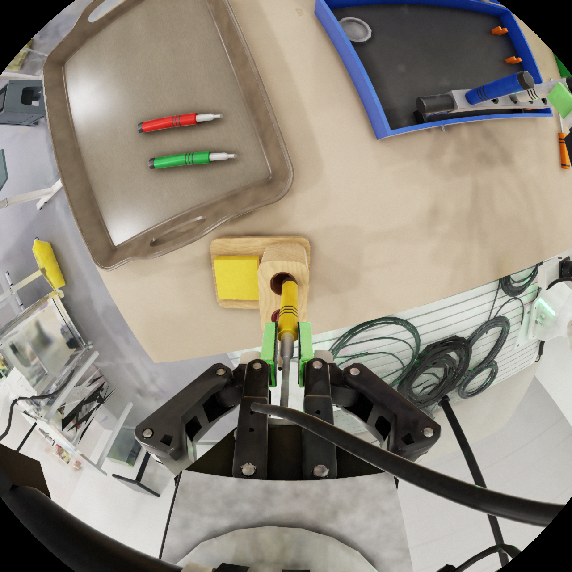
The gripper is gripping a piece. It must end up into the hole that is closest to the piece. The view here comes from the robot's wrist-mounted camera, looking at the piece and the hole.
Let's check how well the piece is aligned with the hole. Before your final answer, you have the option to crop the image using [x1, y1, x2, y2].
[250, 220, 350, 320]
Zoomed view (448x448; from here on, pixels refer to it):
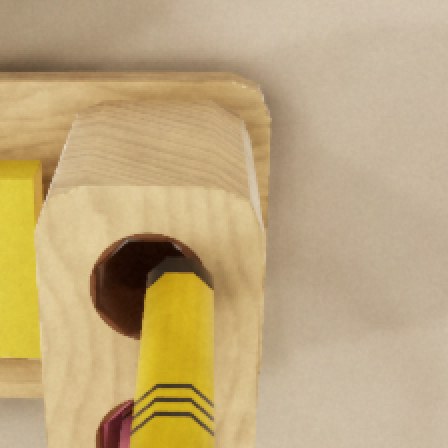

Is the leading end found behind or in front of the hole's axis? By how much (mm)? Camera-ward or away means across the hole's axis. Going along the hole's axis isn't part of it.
2 mm in front

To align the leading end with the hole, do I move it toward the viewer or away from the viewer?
Away
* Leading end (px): (180,284)
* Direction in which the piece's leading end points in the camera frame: [0.04, -0.47, 0.88]
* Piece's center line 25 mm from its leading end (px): (177,347)
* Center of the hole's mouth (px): (149,288)
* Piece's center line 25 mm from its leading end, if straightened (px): (178,343)
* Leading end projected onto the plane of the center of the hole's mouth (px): (180,279)

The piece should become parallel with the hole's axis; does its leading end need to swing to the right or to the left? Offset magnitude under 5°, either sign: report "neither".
neither

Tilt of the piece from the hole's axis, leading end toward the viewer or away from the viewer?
Toward
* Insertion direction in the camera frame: [0.03, -0.44, 0.90]
